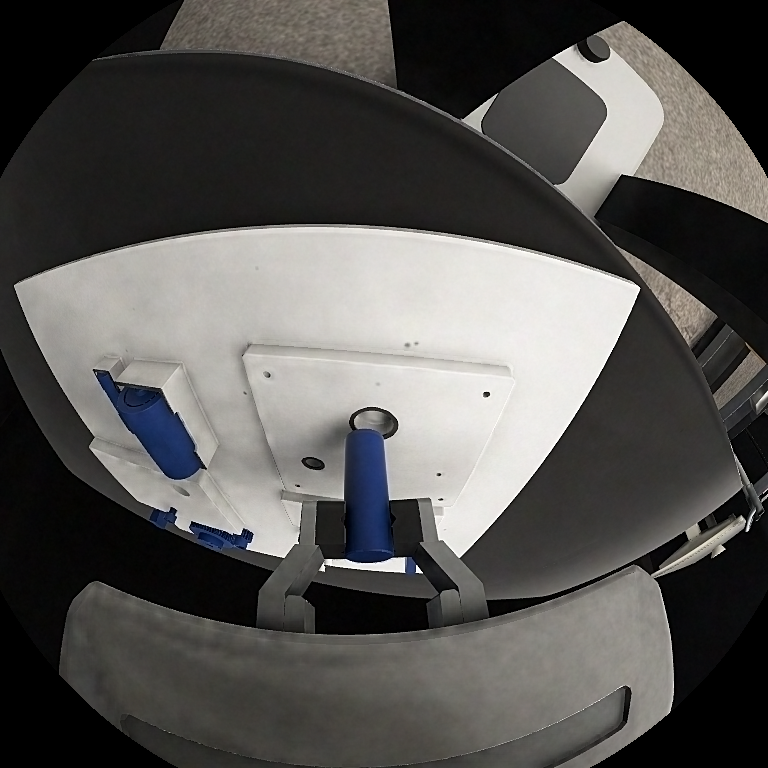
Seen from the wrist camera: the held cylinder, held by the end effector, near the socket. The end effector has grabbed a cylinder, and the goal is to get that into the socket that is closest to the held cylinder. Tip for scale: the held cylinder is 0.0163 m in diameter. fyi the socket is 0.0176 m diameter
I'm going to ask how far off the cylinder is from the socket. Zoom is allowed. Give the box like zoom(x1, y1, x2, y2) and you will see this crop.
zoom(240, 360, 490, 610)
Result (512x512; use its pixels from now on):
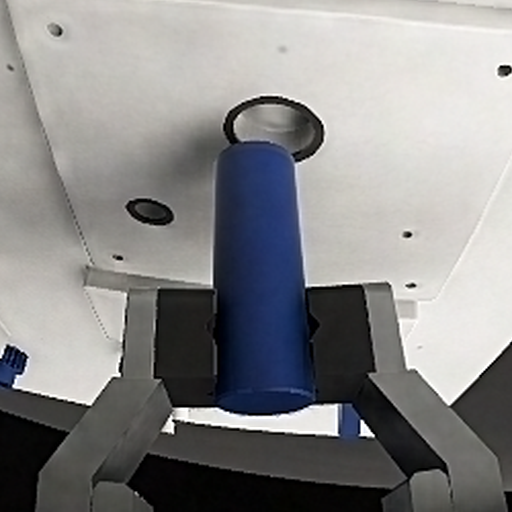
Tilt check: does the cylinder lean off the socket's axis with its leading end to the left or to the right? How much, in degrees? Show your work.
Leading end at (254, 164)
30 mm back along its center line: (259, 297)
If it were straight, that would be at (237, 295)
The difference has a component of 22.5 px to the right
At about 5.75 px/mm, that's 22.5 / 5.75 = 3.9 mm
Its back end leans asin(3.9 / 30) = 7° that way, so its leading end points to the left
Final answer: Left, 7°
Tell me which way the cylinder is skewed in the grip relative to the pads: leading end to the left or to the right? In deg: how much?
0°
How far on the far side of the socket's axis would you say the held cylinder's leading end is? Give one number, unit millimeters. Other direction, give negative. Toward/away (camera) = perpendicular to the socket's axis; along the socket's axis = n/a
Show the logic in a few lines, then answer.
Leading end at (254, 164), socket at (273, 132)
Gap along the axis ≈ 10.6 mm
Pushed straight in, it lands at (259, 125)
Its miss has a component of 4.9 px nearer to the camera
Scale that way ≈ 3.06 px/mm
Offset = 4.9 / 3.06 = 1.6 mm
Final answer: -1.6
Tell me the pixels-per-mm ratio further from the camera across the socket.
3.0
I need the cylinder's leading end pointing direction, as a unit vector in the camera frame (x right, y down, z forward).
[-0.07, -0.66, 0.75]
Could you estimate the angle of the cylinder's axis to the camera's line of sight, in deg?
52°
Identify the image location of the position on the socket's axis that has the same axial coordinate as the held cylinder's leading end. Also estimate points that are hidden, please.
(269, 170)
